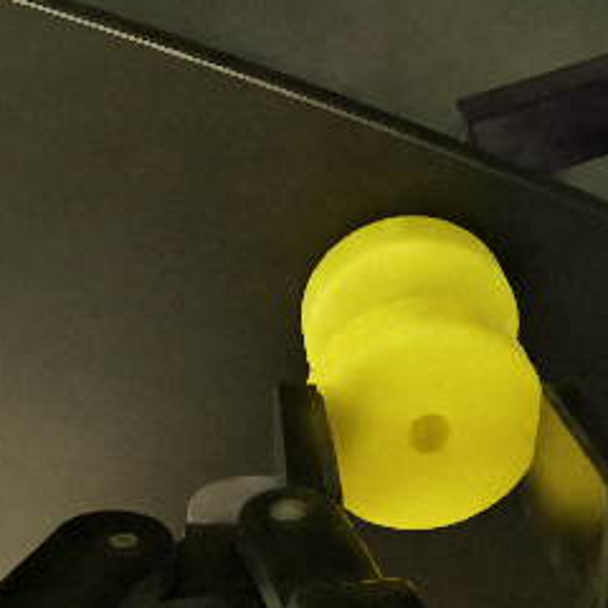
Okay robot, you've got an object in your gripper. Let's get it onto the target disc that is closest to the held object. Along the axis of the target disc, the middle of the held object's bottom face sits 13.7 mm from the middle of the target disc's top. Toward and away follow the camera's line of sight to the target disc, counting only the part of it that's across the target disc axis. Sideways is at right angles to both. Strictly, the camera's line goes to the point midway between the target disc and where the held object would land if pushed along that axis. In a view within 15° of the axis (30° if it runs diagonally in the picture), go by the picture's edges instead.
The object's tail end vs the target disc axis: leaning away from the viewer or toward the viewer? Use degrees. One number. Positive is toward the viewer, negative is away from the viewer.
4

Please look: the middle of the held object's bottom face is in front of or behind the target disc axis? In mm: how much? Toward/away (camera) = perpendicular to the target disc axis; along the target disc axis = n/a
1.5 mm behind

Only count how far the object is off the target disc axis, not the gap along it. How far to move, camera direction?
1.5 mm toward the camera.
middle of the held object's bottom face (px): [417, 398]
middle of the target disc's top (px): [415, 339]
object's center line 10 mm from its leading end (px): [429, 431]
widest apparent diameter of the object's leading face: 230 px
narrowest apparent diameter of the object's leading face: 196 px
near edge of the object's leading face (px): [384, 299]
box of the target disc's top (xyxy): [308, 242, 519, 428]
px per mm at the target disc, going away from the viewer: 5.1
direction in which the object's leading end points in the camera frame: [-0.03, -0.44, 0.90]
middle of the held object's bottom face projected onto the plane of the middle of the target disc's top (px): [403, 351]
